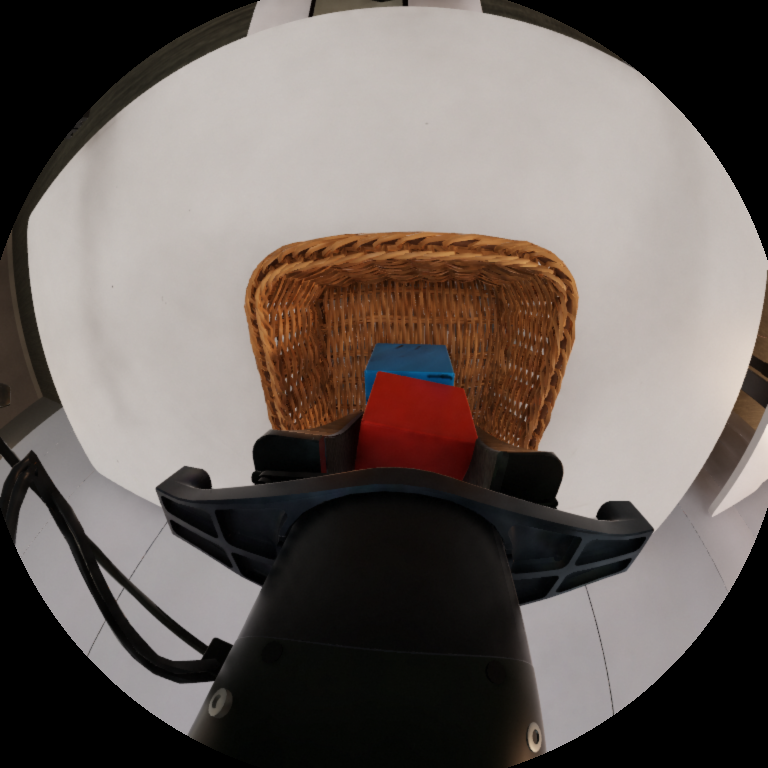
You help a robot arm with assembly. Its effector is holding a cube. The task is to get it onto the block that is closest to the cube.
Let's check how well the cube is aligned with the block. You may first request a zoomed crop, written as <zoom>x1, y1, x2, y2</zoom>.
<zoom>300, 310, 500, 510</zoom>
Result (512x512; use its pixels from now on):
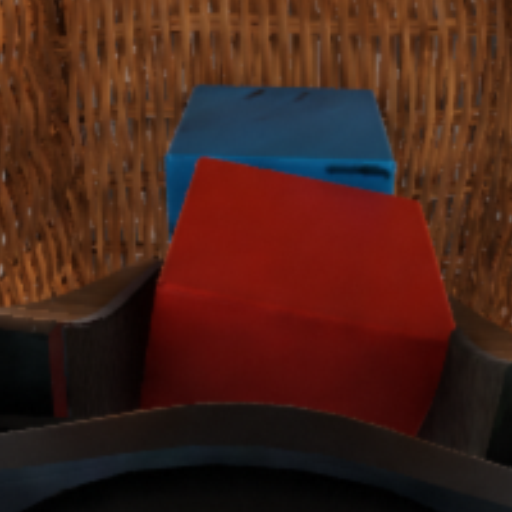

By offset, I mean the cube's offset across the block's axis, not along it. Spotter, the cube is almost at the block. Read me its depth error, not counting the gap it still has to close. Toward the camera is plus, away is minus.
-2 mm

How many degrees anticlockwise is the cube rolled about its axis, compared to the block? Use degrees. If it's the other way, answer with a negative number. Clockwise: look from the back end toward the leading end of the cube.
-11

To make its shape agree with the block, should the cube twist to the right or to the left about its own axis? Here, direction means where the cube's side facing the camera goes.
Left

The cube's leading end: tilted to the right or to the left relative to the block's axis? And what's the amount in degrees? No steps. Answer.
0°

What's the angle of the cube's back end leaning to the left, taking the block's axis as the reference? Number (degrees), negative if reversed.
0

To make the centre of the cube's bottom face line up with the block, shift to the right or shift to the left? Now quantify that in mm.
2 mm left

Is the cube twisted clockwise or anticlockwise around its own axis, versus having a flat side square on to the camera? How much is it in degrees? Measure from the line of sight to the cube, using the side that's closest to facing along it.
10° clockwise
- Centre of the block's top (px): (277, 258)
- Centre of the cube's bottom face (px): (287, 271)
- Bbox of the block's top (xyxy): [162, 154, 397, 347]
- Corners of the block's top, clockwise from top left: (162, 154), (397, 161), (375, 347), (173, 339)
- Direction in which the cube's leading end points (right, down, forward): [0.11, -0.45, 0.89]
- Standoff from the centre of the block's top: 1 mm
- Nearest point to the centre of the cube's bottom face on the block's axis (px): (277, 262)
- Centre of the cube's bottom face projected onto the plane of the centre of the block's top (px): (287, 268)
